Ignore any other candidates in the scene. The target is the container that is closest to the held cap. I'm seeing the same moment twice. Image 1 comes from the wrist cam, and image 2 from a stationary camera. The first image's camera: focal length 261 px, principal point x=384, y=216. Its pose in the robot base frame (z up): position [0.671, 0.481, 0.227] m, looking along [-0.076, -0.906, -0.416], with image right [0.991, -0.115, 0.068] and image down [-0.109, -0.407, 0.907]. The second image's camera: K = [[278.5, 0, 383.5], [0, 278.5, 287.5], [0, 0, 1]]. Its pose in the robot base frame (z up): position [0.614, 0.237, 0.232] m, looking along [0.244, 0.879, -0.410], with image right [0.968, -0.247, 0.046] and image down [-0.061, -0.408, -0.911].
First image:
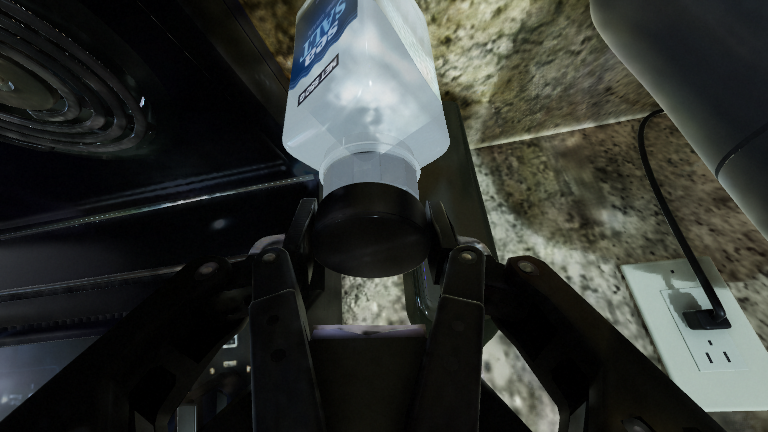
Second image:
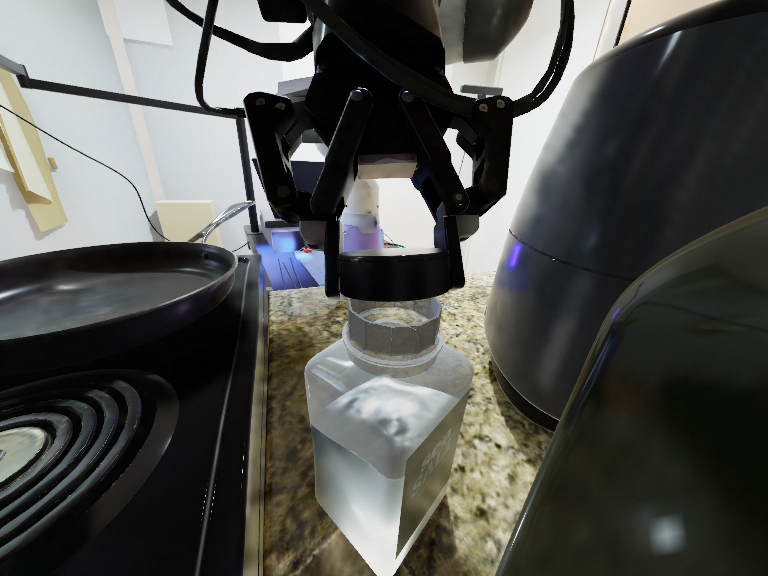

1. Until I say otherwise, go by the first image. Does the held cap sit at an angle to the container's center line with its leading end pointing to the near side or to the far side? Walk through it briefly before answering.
If it were straight, the held cap would be seen about 66° from end-on
It's seen about 53° from end-on
Its tail end leans 66 - 53 = 13° to the near side, so its leading end points to the far side
Answer: Far side

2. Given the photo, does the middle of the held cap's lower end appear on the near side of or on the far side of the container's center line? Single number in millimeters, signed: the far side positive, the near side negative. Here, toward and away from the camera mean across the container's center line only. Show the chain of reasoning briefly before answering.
The first image: leading end at x=371, y=220, container at x=372, y=207
The second image: leading end at x=394, y=288, container at x=394, y=301
Let g be the gap along the axis, d the offset away from the first image's camera, and s the offset to the right in the first image
s ≈ -0.5 mm
In the first image it looks 6.9 mm out along the axis: 0.89 g + 0.45 d = 6.9
In the second image it looks 6.7 mm out along the axis: 0.89 g - 0.45 d + 0.08 s = 6.7
Solving: g = 7.7 mm, d = 0.2 mm
Answer: +0.2
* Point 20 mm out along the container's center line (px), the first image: x=374, y=243
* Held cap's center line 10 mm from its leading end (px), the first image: x=371, y=237
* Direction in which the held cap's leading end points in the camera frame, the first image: [-0.01, -0.79, 0.62]
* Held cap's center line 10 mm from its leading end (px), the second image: x=393, y=269
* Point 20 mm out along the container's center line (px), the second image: x=397, y=265
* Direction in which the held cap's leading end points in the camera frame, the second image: [0.04, 0.98, 0.20]
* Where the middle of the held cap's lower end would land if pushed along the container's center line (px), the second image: x=393, y=302
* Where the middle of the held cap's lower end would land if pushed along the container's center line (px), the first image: x=371, y=207
